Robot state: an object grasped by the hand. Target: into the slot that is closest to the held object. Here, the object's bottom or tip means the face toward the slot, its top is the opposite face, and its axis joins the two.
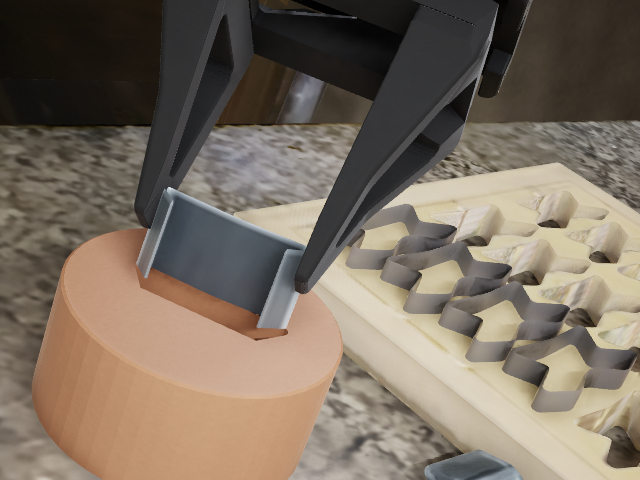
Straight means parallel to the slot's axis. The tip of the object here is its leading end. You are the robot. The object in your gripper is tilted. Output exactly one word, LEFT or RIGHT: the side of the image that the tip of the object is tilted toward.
LEFT
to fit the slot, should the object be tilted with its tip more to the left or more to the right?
right
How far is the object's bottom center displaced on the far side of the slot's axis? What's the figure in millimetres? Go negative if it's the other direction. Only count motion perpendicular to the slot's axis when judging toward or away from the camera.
-1.7
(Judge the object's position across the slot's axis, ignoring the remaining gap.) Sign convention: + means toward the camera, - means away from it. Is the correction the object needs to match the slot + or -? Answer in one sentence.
The correction is -.
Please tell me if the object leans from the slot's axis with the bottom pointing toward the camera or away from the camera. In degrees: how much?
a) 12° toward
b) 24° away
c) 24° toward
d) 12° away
a
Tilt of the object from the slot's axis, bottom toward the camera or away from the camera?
Toward
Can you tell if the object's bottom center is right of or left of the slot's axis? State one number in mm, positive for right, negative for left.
-0.4
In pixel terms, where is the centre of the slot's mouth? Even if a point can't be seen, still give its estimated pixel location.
[206, 304]
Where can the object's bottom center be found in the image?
[207, 297]
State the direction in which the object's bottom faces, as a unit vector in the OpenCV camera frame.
[-0.35, 0.90, 0.25]
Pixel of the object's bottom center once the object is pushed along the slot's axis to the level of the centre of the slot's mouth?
[203, 307]
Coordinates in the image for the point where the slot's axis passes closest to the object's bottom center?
[209, 295]
